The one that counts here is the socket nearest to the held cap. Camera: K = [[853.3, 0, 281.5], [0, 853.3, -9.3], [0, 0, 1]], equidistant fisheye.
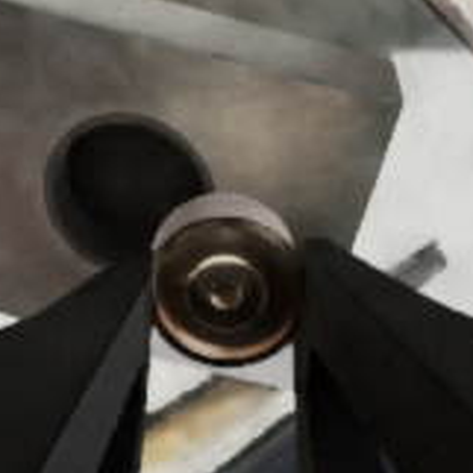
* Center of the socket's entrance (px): [128, 199]
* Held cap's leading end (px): [223, 264]
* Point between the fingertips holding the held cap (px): [225, 288]
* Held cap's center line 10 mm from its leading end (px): [223, 296]
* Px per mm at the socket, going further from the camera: 5.7
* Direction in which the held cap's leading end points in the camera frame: [-0.06, -0.08, 1.00]
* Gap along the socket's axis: 15 mm
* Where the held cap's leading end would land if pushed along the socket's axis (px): [233, 205]
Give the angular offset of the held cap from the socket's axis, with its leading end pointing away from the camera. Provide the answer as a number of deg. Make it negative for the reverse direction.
12
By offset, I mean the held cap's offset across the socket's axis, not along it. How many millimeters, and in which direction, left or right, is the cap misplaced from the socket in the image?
15 mm, right
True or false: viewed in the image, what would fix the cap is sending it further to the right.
False
